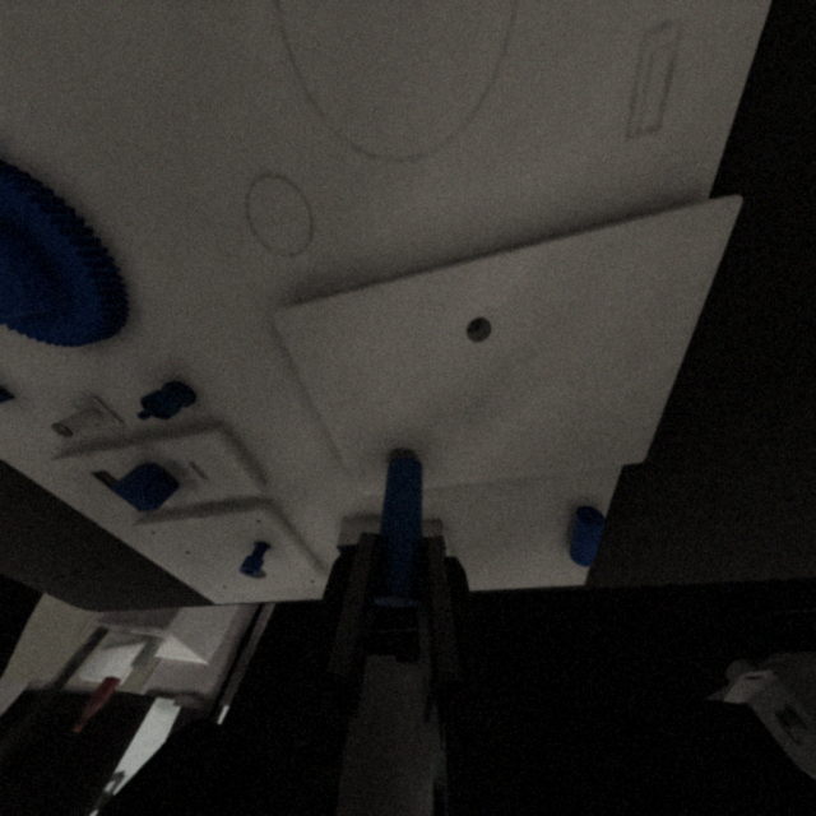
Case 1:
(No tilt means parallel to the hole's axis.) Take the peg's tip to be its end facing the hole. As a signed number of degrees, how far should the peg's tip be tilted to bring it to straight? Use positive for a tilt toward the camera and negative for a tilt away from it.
-10°

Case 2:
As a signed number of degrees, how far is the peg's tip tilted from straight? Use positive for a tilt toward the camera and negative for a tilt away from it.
+10°

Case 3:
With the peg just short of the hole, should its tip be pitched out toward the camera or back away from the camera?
Back away from the camera

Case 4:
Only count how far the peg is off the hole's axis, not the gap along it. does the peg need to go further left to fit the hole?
yes

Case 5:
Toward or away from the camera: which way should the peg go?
Away from the camera

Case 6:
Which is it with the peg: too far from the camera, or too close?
Too close to the camera, 8 mm.
